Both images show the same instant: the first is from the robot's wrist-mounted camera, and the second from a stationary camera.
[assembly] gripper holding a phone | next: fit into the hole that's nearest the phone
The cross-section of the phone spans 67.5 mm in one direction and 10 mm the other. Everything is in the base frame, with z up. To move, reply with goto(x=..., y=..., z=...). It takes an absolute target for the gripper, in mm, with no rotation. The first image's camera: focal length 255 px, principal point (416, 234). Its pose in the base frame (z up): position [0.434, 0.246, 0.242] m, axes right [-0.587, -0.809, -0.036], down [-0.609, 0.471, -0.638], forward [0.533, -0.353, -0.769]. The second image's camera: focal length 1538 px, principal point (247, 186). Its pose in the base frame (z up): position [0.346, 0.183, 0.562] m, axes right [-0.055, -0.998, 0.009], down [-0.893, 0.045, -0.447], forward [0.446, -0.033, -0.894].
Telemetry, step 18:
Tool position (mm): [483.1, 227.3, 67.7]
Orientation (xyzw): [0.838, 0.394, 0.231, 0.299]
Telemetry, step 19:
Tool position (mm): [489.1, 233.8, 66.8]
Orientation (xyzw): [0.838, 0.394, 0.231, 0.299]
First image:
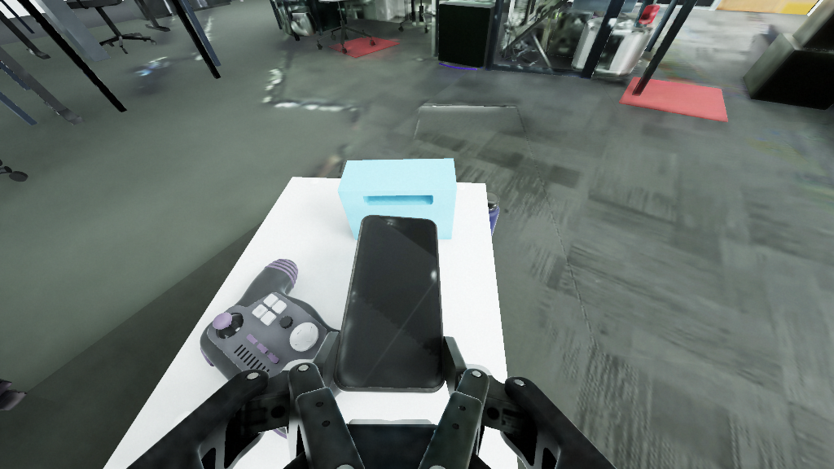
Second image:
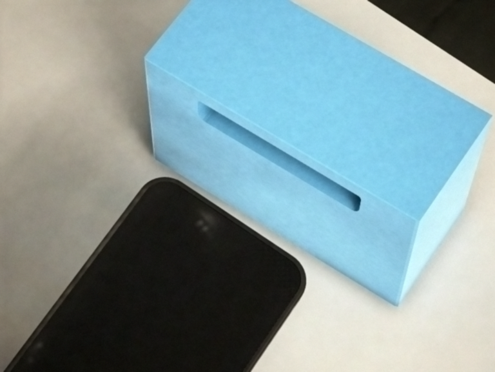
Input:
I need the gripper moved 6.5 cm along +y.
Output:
goto(x=489.1, y=298.8, z=66.8)

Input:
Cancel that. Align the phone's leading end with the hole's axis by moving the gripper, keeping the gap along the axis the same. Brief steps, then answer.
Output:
Now at [489.1, 233.8, 66.8]
Move by [2.5, 3.3, -7.0]
x: 489.1 + 2.5 = 491.6
y: 233.8 + 3.3 = 237.1
z: 66.8 - 7.0 = 59.8
Answer: goto(x=491.6, y=237.1, z=59.8)

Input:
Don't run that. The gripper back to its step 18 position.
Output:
goto(x=483.1, y=227.3, z=67.7)
